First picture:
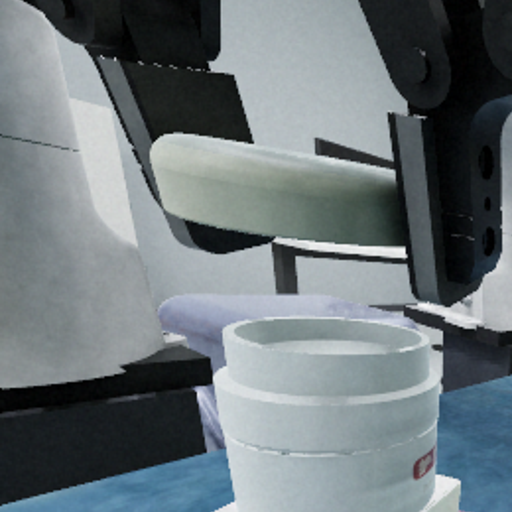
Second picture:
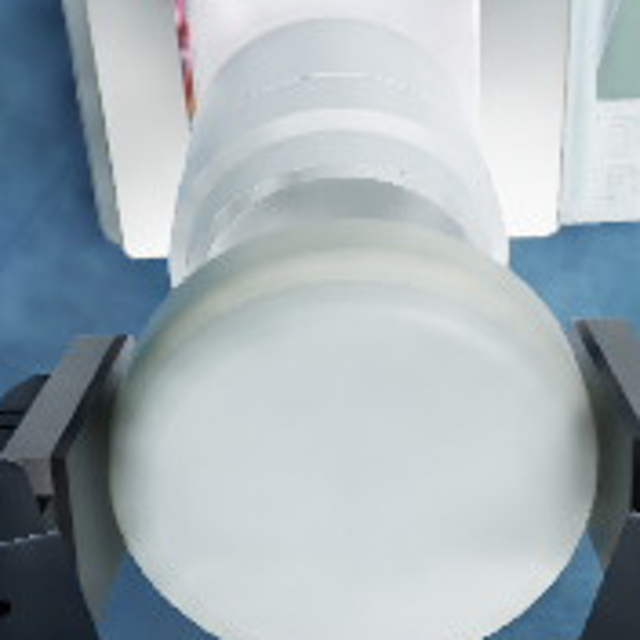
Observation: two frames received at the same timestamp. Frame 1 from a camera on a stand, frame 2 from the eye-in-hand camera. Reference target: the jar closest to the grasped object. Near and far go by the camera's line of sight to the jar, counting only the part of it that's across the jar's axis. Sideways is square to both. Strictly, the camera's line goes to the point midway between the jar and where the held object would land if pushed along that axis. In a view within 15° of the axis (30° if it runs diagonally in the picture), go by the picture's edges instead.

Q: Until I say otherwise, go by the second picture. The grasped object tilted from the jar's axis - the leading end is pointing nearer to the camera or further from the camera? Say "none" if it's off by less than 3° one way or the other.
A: further
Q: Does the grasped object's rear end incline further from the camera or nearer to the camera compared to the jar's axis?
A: nearer
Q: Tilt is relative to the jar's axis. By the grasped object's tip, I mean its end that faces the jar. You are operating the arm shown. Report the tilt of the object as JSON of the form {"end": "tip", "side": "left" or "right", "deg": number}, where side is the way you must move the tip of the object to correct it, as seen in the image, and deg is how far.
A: {"end": "tip", "side": "left", "deg": 2}
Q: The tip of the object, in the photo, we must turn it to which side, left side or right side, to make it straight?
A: left
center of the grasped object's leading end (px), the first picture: (328,225)
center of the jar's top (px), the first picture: (336,333)
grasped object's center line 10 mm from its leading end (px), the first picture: (323,178)
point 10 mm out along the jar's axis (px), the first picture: (334,293)
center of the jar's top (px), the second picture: (341,305)
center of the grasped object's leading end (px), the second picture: (352,427)
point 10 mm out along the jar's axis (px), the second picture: (344,348)
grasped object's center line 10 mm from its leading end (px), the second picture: (352,477)
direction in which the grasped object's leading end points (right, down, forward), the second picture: [-0.01, -0.42, 0.91]
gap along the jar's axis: 26.2 mm
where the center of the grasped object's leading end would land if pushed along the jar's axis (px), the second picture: (343,303)
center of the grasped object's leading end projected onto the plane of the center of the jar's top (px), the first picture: (335,333)
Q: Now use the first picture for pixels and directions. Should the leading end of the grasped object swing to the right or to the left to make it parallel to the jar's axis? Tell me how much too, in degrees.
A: 3° left
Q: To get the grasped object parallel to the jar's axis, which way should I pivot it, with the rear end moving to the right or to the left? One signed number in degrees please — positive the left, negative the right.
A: -3
